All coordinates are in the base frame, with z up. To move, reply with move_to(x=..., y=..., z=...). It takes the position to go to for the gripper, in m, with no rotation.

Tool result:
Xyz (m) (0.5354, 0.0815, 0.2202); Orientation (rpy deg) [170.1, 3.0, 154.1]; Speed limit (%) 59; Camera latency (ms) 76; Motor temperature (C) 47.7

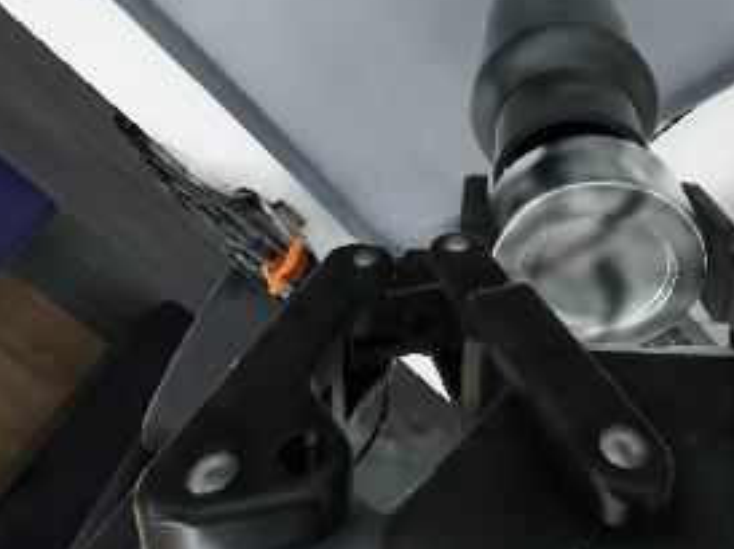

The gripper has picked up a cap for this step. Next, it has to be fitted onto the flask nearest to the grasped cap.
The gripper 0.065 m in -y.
move_to(x=0.5354, y=0.0165, z=0.2202)
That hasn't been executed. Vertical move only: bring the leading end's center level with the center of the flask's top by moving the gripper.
move_to(x=0.5354, y=0.0815, z=0.2076)
